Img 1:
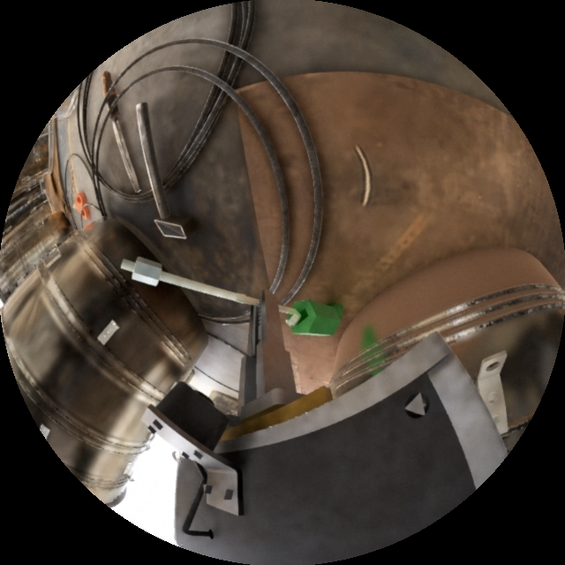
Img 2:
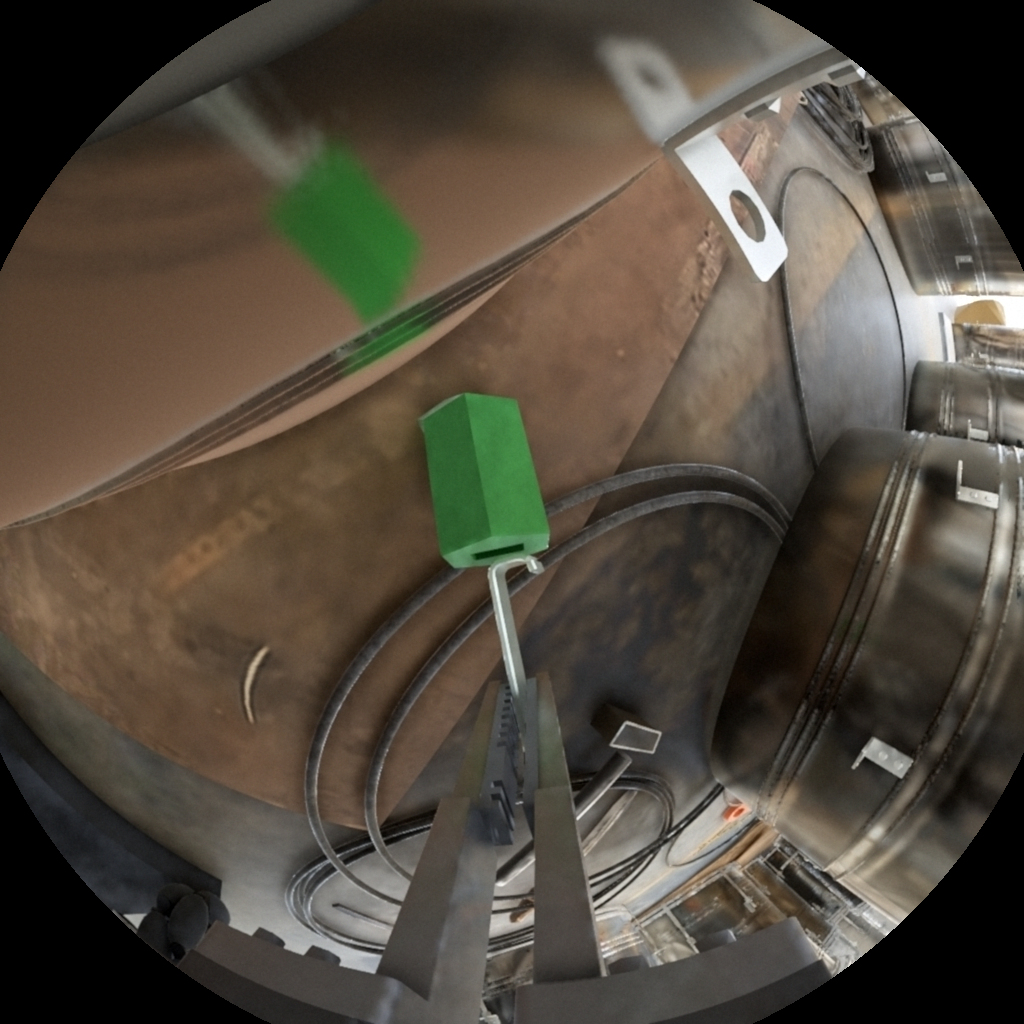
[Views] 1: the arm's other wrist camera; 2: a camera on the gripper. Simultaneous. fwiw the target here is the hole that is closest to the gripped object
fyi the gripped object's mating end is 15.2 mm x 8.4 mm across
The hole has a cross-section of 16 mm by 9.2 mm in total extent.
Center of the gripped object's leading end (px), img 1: (296, 318)
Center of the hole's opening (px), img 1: (300, 316)
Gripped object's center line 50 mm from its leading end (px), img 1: (253, 309)
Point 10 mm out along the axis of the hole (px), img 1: (293, 315)
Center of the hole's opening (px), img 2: (498, 552)
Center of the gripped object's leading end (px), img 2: (513, 557)
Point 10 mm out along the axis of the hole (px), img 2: (504, 584)
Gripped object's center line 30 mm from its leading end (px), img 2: (533, 655)
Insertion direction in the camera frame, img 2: [-0.20, -0.92, 0.33]
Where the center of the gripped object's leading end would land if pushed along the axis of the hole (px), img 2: (511, 549)
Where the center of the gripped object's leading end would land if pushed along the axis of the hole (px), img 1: (297, 318)
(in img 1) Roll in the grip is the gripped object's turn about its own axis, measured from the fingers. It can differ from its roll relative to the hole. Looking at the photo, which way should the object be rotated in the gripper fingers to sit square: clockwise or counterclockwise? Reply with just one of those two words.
clockwise
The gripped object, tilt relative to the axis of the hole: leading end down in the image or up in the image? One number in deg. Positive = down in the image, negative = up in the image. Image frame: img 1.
+1
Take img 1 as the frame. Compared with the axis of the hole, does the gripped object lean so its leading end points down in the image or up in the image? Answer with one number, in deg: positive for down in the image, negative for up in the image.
+1
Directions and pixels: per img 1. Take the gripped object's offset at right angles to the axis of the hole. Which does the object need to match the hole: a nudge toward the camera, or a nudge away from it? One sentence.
It needs a nudge toward the camera.
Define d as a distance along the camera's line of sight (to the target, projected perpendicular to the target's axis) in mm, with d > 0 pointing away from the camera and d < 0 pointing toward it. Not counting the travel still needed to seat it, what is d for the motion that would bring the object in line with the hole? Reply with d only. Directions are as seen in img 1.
-3
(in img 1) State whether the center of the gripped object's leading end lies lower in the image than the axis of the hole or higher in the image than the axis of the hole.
Lower
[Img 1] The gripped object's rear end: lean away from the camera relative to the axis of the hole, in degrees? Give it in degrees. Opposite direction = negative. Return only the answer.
0
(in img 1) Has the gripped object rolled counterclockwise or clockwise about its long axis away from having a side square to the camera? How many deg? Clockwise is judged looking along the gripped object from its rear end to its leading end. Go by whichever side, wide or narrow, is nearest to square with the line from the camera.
Clockwise, 28 degrees
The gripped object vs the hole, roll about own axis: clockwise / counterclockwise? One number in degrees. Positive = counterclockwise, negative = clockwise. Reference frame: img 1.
+20
